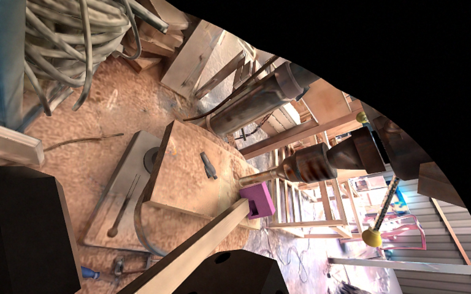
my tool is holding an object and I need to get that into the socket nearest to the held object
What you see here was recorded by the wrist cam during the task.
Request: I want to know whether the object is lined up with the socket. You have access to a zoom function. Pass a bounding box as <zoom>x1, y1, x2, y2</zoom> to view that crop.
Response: <zoom>190, 140, 290, 240</zoom>
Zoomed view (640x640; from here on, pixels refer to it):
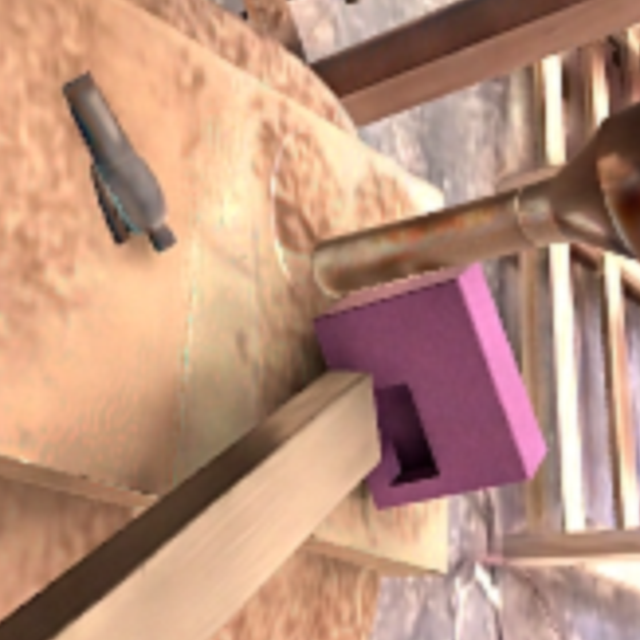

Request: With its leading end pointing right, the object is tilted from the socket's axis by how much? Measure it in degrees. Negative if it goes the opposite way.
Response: 1

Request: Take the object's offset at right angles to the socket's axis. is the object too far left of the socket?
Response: yes

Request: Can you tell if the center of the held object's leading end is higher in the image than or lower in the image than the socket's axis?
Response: higher

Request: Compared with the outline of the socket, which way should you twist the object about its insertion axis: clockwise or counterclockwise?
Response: Twist it counterclockwise.

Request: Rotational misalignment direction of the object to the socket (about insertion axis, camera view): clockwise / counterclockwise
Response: clockwise
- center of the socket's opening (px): (398, 434)
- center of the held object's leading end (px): (354, 415)
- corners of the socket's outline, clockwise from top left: (358, 394), (407, 382), (440, 476), (390, 486)
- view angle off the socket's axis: 28 degrees
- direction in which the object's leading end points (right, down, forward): [0.43, -0.04, 0.90]

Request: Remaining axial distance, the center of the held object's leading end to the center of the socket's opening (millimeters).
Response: Unclear from this far: probably 2 to 40 mm. A closer look would help.
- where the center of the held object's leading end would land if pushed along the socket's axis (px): (365, 405)
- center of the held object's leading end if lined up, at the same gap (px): (388, 445)
